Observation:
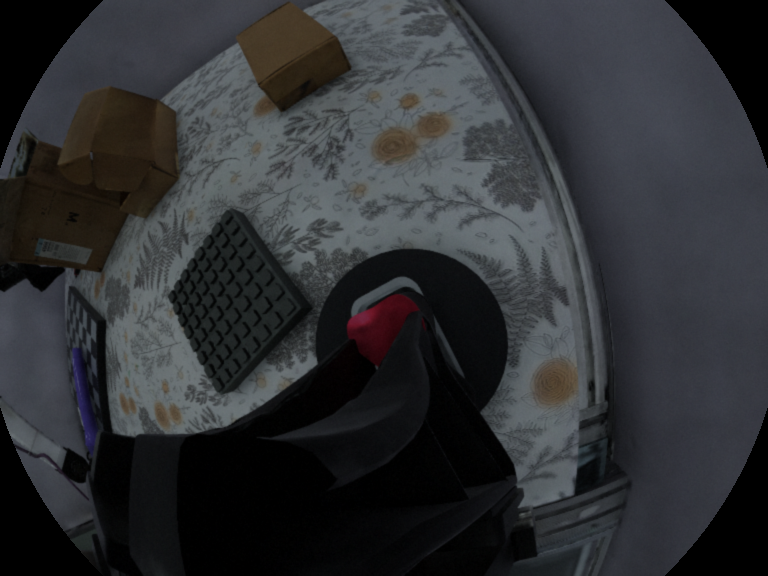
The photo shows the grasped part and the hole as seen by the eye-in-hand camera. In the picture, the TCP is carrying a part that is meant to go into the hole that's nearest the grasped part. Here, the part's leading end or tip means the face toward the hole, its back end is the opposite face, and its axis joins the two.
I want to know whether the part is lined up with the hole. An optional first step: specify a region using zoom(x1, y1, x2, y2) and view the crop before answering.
zoom(340, 240, 570, 470)
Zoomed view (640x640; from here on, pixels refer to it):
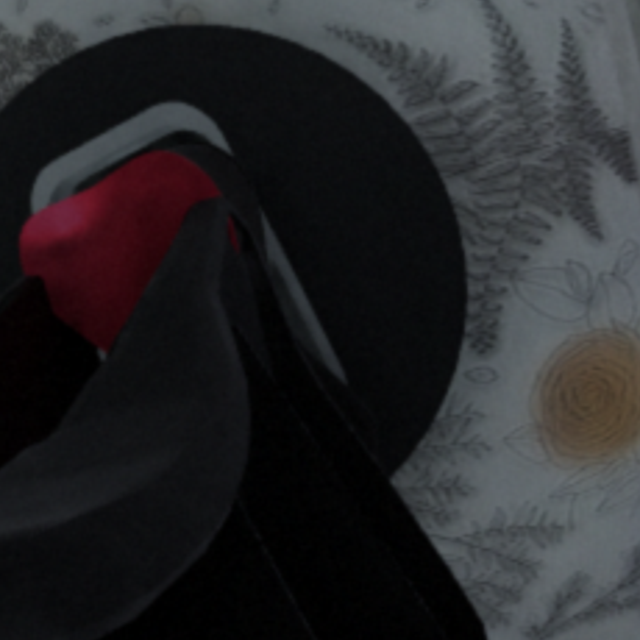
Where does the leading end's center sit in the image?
(215, 349)
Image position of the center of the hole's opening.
(187, 302)
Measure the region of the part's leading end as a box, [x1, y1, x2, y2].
[52, 140, 377, 532]
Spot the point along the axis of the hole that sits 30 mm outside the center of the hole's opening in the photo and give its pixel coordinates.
(166, 325)
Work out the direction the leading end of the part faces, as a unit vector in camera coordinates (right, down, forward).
[0.26, -0.02, 0.97]
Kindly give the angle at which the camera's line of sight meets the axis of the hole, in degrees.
11
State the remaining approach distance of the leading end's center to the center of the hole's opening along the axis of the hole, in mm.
Unclear when looking along the axis: about 19 to 38 mm. A look from the side would help.
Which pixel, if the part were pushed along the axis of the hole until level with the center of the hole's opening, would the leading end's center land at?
(228, 324)
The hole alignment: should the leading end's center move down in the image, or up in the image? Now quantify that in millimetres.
4.8 mm up
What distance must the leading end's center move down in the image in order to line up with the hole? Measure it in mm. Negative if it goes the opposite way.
-4.8
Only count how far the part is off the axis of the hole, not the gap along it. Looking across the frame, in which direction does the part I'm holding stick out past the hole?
To the right.
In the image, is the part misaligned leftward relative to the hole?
No
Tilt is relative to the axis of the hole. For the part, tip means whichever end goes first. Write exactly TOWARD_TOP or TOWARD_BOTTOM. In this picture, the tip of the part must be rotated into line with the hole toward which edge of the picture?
TOWARD_BOTTOM
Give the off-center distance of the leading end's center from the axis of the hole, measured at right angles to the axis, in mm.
10.4
